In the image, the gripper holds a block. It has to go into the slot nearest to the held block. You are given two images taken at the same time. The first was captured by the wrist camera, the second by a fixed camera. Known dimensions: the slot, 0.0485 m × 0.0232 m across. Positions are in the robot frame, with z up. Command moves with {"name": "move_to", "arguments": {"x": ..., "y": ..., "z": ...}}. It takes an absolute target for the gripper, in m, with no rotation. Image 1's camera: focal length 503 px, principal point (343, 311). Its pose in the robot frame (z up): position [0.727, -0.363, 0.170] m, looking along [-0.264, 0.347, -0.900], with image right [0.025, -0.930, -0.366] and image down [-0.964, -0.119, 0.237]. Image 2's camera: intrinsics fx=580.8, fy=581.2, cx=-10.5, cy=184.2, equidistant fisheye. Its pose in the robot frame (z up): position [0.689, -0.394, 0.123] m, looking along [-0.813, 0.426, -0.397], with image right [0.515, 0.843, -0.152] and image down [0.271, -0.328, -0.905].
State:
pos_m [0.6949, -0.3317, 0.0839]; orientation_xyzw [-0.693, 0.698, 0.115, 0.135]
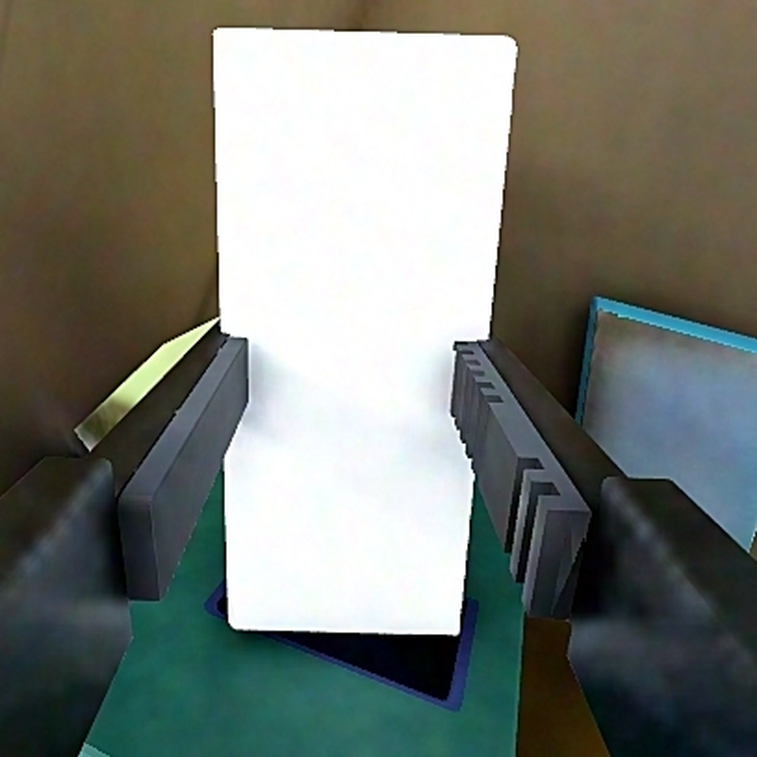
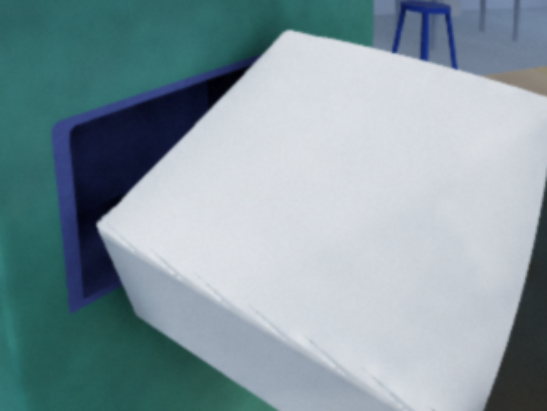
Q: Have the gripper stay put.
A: {"name": "move_to", "arguments": {"x": 0.6949, "y": -0.3317, "z": 0.0839}}
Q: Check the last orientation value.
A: [-0.693, 0.698, 0.115, 0.135]
